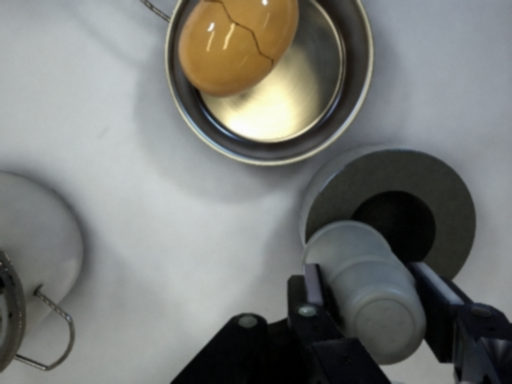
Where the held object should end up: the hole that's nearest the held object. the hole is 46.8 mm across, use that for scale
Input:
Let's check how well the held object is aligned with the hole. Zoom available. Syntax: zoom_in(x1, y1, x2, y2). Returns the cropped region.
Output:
zoom_in(230, 104, 510, 384)
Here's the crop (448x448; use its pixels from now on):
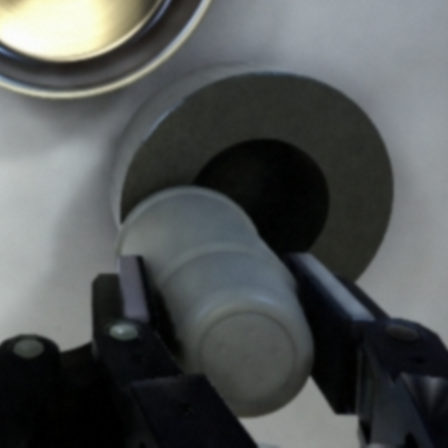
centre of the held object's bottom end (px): (185, 255)
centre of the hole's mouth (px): (257, 208)
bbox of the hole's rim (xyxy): [185, 138, 329, 274]
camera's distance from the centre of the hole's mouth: 20.9 cm
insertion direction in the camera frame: [-0.01, -0.24, 0.97]
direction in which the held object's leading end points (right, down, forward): [0.06, -0.11, 0.99]
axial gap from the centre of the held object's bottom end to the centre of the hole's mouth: 4.7 mm
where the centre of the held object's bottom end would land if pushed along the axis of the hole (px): (182, 249)
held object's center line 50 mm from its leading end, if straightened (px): (236, 342)
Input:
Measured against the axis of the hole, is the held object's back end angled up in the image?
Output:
yes
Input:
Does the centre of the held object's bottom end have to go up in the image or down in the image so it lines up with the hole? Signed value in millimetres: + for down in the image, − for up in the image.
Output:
-14.1
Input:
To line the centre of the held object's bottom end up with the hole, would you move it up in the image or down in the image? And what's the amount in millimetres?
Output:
up, 14.1 mm
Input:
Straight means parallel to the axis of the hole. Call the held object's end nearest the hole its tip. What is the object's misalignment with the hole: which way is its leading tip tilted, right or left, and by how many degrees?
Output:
Right, 4 degrees
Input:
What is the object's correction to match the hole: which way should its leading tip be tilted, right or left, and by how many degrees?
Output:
Left, 4 degrees
